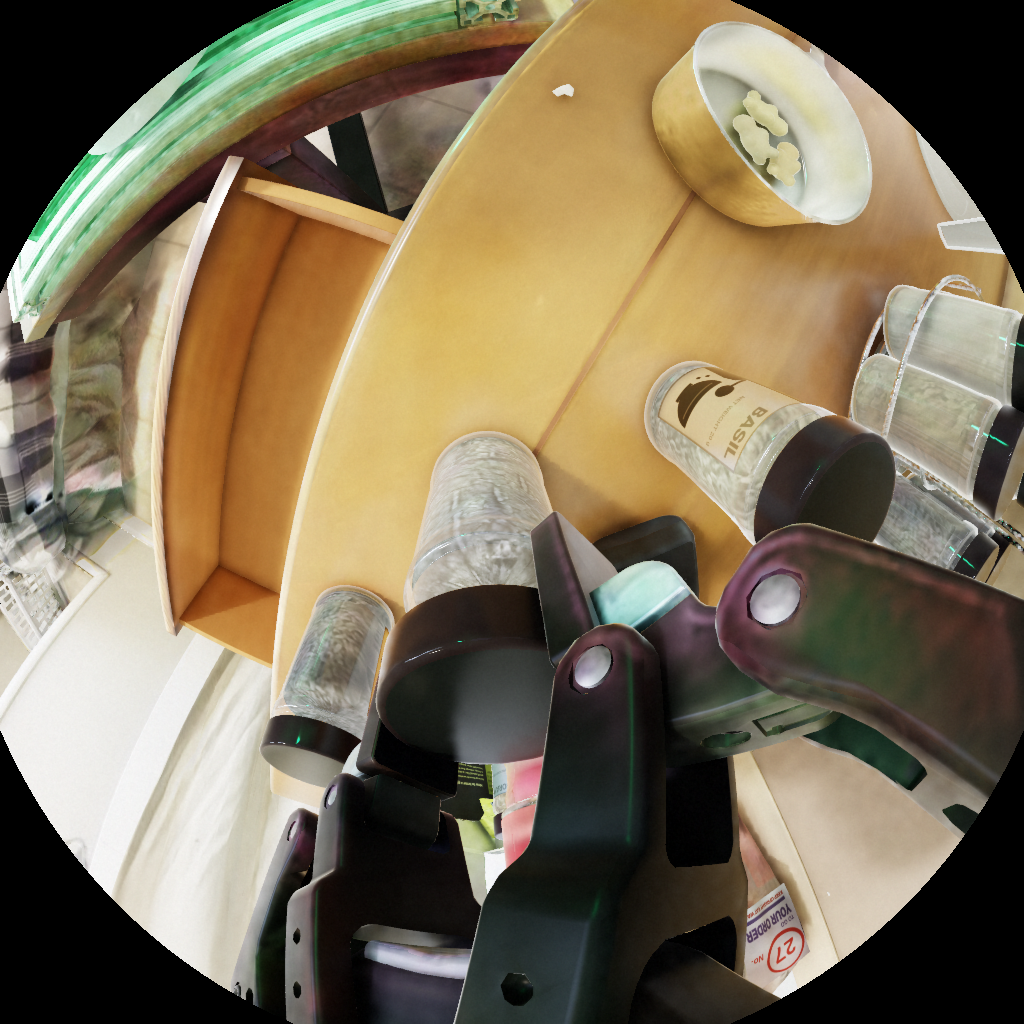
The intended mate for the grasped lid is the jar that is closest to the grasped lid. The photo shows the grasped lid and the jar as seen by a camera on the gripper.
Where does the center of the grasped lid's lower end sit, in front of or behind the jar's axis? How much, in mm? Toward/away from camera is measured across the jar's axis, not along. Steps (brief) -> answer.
Leading end at [493, 666], jar at [492, 609]
Gap along the axis ≈ 18.9 mm
Pushed straight on, it lands at [490, 603]
Its miss has a component of 6.1 px toward the viewer
Scale that way ≈ 2.95 px/mm
Offset = 6.1 / 2.95 = 2.1 mm
Answer: In front, 2.1 mm
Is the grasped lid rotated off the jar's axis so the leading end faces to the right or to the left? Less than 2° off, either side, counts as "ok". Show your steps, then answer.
Leading end at [493, 666]
10 mm back along its center line: [497, 706]
If it were straight, that would be at [496, 706]
The difference has a component of 0.9 px to the right
At about 5.35 px/mm, that's 0.9 / 5.35 = 0.2 mm
Its rear end leans asin(0.2 / 10) = 1° that way, so its leading end points to the left
Answer: ok
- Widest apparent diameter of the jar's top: 178 px
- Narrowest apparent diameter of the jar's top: 128 px
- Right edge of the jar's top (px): [580, 604]
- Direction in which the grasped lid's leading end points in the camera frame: [-0.09, -0.48, 0.87]
